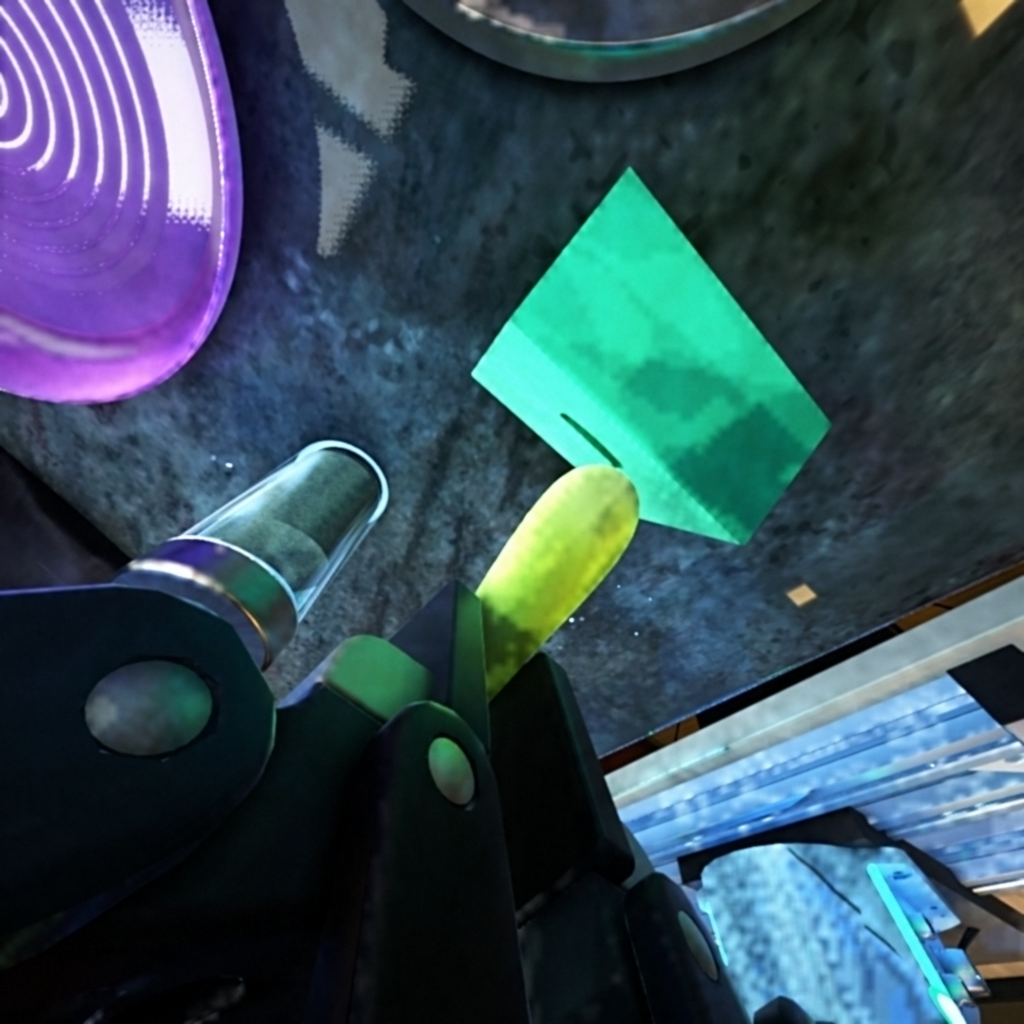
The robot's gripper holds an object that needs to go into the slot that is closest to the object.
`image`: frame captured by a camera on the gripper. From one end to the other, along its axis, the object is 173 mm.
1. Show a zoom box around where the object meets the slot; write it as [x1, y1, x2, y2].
[460, 320, 880, 740]
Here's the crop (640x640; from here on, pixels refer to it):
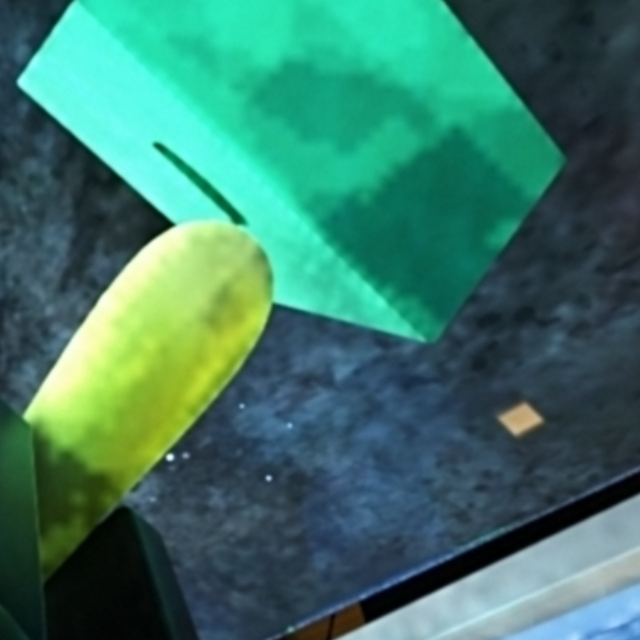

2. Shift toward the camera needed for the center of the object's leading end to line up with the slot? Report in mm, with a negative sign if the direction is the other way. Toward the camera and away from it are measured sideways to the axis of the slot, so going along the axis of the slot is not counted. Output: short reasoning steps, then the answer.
Leading end at [248, 238], slot at [203, 185]
Gap along the axis ≈ 8.1 mm
Pushed straight in, it lands at [282, 193]
Its miss has a component of 38.6 px toward the camera
Scale that way ≈ 2.24 px/mm
Offset = 38.6 / 2.24 = 17.2 mm
Answer: -17.2

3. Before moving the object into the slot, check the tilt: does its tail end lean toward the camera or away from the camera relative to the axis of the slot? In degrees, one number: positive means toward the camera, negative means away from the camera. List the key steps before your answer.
If it were straight, the object would be seen about 73° from end-on
It's seen about 67° from end-on
Its tail end leans 73 - 67 = 6° toward the camera, so its leading end points away from the camera
Answer: 6

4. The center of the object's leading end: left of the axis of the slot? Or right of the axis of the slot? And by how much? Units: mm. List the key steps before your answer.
Leading end at [248, 238], slot at [203, 185]
Gap along the axis ≈ 8.1 mm
Pushed straight in, it lands at [282, 193]
Its miss has a component of 66.6 px right
Scale that way ≈ 6.38 px/mm
Offset = 66.6 / 6.38 = 10.4 mm
Answer: 10.4 mm right

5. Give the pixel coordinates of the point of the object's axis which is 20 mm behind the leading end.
[165, 350]

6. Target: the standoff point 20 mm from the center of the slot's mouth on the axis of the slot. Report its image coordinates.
[134, 276]

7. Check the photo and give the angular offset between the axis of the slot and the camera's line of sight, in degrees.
72

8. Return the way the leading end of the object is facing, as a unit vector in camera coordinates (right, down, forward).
[0.61, -0.78, 0.15]

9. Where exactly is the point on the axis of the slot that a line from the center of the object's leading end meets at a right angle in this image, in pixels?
[175, 222]
